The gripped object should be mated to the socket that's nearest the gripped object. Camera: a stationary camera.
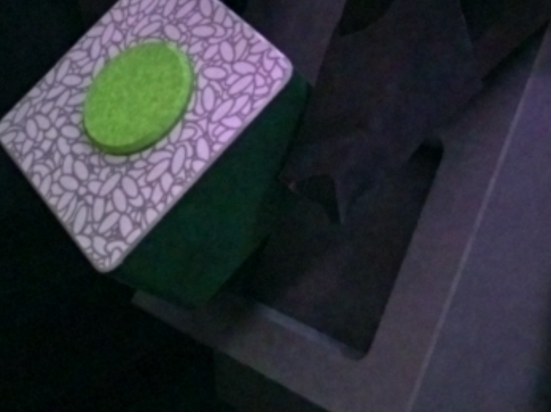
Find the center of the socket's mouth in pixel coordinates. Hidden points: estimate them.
(318, 215)

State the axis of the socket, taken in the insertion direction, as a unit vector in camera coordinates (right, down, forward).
[0.49, 0.29, 0.82]

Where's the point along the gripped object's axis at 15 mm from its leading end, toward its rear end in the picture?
(160, 120)

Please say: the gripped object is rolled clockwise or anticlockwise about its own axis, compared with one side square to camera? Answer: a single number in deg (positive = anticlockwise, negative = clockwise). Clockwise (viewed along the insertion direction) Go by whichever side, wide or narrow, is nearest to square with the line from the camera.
-5

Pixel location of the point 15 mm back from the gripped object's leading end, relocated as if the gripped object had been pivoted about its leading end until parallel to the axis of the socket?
(146, 132)

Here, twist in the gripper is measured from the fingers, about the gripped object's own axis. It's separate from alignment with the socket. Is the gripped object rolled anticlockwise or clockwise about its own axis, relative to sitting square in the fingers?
clockwise

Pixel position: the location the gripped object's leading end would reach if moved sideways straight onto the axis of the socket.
(230, 179)

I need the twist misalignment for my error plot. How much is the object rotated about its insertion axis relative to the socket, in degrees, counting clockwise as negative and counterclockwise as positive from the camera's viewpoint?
-18°

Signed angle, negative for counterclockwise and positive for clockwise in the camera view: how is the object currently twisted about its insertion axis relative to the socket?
18°

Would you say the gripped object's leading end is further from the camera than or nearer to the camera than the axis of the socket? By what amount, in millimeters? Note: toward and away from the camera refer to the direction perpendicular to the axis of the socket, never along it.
5.4 mm further

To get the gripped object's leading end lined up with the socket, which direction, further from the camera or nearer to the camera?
nearer

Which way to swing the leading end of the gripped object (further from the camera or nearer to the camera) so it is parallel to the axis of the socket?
nearer

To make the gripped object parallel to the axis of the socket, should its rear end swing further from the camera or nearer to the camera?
further

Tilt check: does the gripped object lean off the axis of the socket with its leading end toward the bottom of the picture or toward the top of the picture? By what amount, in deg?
10° down

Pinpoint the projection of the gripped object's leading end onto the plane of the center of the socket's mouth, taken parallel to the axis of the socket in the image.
(301, 198)

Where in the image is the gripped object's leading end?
(213, 161)

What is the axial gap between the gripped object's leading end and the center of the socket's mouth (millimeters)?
25.0

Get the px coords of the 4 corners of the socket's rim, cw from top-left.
(281, 91), (450, 136), (363, 366), (201, 285)
